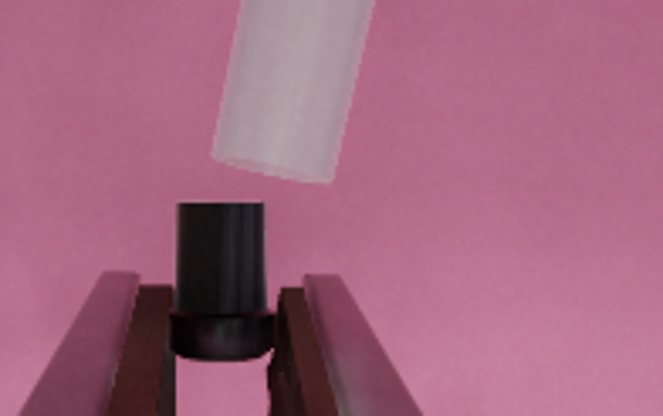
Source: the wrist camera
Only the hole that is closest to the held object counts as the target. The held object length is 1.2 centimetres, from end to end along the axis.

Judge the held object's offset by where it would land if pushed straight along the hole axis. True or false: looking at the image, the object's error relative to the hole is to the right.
False
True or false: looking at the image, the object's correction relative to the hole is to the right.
True
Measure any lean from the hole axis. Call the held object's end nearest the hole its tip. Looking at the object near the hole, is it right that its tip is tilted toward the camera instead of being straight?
No
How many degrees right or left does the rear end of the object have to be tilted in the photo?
12° left.
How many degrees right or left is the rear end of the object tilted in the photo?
12° right.
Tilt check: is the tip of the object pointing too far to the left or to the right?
left
